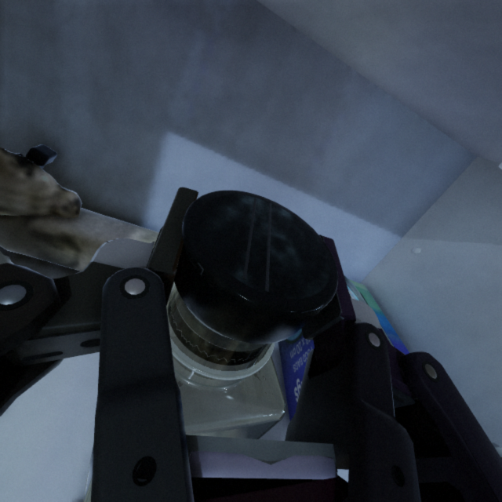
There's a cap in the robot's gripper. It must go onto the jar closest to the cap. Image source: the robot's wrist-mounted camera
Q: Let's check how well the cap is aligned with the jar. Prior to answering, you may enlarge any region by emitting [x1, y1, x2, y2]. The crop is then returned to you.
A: [100, 150, 360, 410]
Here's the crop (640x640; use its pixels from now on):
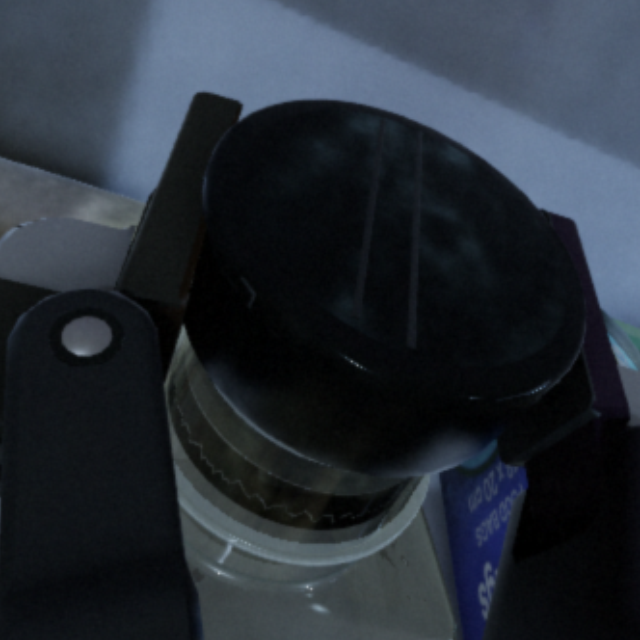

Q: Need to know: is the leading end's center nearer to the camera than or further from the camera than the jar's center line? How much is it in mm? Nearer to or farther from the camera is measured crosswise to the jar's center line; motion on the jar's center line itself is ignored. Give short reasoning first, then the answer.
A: Leading end at [360, 305], jar at [331, 351]
Gap along the axis ≈ 13.7 mm
Pushed straight on, it lands at [326, 364]
Its miss has a component of 14.5 px nearer to the camera
Scale that way ≈ 3.89 px/mm
Offset = 14.5 / 3.89 = 3.7 mm
Answer: Nearer, 3.7 mm

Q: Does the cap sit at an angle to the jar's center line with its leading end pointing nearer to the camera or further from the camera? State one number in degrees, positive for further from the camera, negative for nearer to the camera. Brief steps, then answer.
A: If it were straight, the cap would be seen about 56° from end-on
It's seen about 46° from end-on
Its back end leans 56 - 46 = 10° nearer to the camera, so its leading end points further from the camera
Answer: 10

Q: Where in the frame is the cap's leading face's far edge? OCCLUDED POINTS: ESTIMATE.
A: [410, 219]

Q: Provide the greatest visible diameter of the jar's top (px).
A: 289 px

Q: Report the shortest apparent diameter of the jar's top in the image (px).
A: 192 px

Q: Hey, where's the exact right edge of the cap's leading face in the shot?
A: [512, 396]

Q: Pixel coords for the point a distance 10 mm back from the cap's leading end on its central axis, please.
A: [386, 263]

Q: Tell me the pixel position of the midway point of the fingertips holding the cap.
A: [378, 188]

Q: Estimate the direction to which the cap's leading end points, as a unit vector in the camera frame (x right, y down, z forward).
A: [-0.39, 0.68, 0.63]

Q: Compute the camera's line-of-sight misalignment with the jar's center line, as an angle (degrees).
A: 50°
